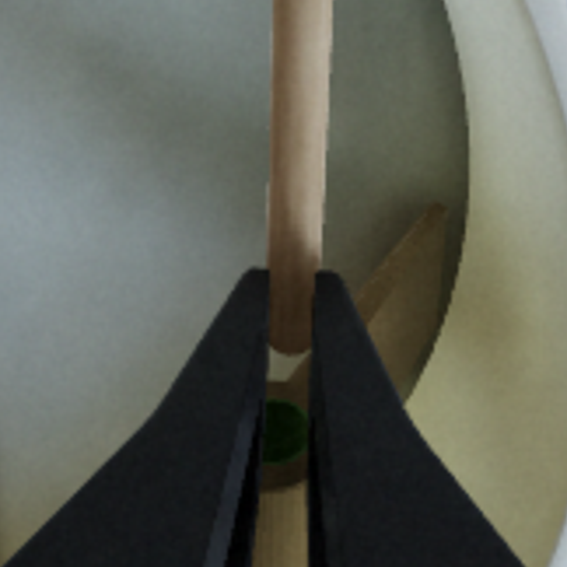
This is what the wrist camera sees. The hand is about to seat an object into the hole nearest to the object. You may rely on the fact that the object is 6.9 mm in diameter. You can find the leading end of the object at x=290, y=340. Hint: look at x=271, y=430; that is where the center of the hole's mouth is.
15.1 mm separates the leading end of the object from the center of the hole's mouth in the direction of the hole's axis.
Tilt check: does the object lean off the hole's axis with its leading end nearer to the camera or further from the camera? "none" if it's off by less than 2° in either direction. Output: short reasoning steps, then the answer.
Leading end at x=290, y=340
30 mm back along its center line: x=297, y=135
If it were straight, that would be at x=296, y=134
The difference has a component of 0.1 px nearer to the camera
At about 3.73 px/mm, that's 0.1 / 3.73 = 0.0 mm
Its rear end leans asin(0.0 / 30) = 0° that way
Answer: none
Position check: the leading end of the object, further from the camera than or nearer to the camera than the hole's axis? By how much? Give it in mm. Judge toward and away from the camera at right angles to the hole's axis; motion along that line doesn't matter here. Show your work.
Leading end at x=290, y=340, hole at x=271, y=430
Gap along the axis ≈ 15.1 mm
Pushed straight in, it lands at x=288, y=431
Its miss has a component of 0.8 px nearer to the camera
Scale that way ≈ 5.85 px/mm
Offset = 0.8 / 5.85 = 0.1 mm
Answer: Nearer, 0.1 mm
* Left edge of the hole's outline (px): x=232, y=429
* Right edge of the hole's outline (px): x=309, y=430
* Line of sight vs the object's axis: 50°
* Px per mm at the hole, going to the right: 7.2
